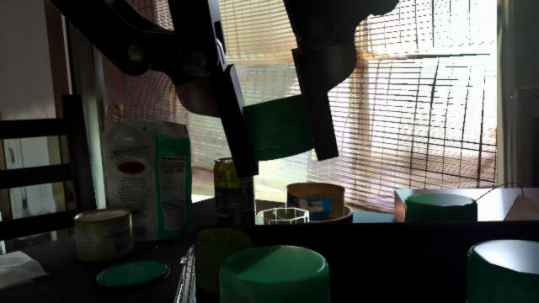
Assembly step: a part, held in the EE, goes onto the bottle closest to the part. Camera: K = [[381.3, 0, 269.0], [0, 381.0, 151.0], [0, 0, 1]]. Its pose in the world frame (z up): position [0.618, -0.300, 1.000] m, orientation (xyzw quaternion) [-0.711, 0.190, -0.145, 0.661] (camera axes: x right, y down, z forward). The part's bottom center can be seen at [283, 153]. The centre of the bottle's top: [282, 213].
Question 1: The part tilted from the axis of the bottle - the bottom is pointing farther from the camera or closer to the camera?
farther
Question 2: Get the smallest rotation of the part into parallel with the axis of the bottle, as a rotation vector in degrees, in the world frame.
[2, 10, 0]
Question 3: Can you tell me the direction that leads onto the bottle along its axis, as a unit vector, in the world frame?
[0.00, 0.00, -1.00]
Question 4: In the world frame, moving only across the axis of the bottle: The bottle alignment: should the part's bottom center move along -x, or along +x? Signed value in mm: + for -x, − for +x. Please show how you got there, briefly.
Move right ≈ -1.2 mm, along [0.87, -0.49, 0.00]
Move farther from the camera ≈ -1.8 mm, along [0.49, 0.87, 0.00]
x: -1.2 × 0.87 + -1.8 × 0.49 = -1.9 mm
Answer: 1.9
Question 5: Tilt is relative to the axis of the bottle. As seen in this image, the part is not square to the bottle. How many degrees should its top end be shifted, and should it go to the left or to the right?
10 degrees, to the right
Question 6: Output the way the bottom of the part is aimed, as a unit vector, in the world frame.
[0.17, -0.04, -0.98]
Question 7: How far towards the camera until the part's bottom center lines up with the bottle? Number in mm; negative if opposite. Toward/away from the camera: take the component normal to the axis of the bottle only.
1.8
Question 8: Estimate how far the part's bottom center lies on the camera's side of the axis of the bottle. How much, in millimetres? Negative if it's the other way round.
-1.8
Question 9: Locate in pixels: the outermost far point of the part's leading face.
[282, 148]
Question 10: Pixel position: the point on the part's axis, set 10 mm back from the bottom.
[277, 126]
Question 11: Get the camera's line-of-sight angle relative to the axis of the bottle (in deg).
76
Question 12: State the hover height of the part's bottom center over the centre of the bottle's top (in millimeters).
22.4
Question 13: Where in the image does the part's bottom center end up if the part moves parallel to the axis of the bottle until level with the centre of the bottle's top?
[285, 212]
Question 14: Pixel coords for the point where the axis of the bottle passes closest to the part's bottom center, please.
[280, 153]
